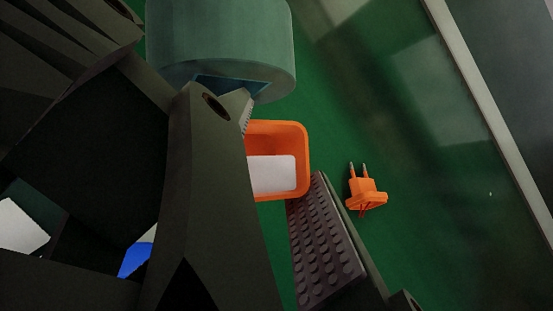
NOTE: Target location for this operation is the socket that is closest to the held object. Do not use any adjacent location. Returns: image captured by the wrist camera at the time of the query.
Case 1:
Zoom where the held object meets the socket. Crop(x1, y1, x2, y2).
crop(100, 0, 390, 290)
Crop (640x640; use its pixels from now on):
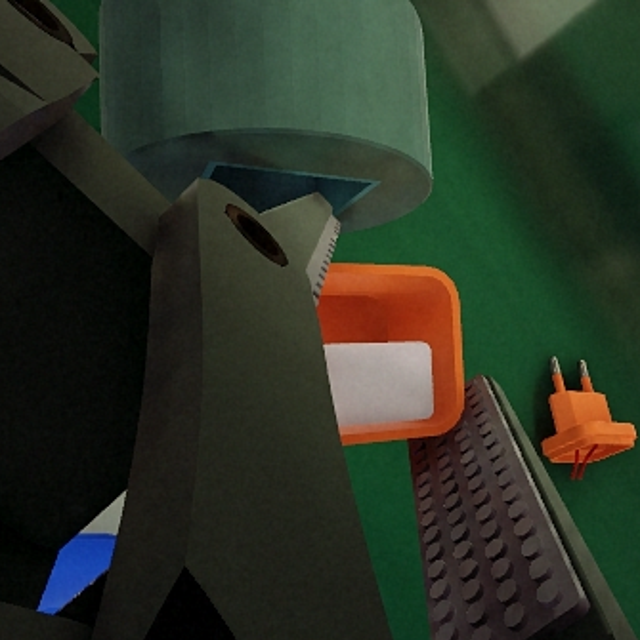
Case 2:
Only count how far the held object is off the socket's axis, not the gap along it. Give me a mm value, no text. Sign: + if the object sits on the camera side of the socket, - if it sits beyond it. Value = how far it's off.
13.6
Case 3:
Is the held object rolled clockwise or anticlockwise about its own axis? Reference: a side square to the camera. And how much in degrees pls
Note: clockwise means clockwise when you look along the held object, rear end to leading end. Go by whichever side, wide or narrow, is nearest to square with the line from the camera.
Clockwise, 22 deg
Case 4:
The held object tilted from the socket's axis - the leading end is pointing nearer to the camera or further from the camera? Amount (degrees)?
Nearer, 2 deg
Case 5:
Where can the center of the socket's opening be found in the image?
[276, 199]
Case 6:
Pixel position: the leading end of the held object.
[350, 278]
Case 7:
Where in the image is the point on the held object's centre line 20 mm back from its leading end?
[354, 373]
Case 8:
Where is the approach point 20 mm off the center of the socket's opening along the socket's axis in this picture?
[280, 283]
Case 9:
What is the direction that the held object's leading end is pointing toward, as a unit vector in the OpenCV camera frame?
[-0.05, -1.00, 0.05]
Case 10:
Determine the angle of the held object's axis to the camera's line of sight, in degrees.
81 deg
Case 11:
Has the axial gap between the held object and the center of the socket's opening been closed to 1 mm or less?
No
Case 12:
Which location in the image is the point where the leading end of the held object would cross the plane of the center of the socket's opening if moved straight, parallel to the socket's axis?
[344, 177]
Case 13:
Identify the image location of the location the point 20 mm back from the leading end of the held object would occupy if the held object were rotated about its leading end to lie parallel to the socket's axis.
[355, 372]
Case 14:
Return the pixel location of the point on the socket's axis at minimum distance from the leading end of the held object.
[280, 292]
